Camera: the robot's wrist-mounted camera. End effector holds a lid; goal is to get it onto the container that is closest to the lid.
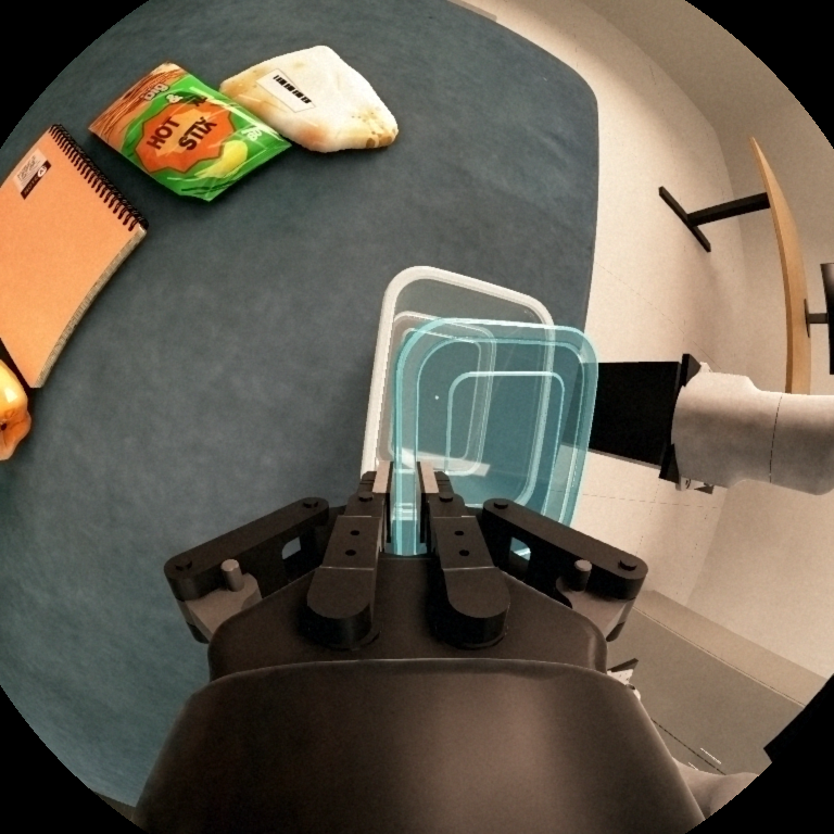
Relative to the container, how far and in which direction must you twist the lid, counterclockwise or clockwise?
Twist it 10° clockwise.
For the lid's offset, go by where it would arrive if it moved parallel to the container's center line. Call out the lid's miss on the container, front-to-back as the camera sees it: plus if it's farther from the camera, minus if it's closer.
+15 mm
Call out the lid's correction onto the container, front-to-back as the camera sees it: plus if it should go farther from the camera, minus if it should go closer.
-15 mm
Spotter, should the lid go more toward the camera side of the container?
Yes
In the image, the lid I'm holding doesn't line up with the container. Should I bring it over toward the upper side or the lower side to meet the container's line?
upper
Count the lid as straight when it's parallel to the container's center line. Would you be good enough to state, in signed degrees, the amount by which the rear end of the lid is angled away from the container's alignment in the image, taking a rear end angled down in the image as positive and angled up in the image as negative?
+9°
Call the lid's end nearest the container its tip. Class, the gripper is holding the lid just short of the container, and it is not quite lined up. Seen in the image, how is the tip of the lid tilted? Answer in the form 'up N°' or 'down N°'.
up 9°
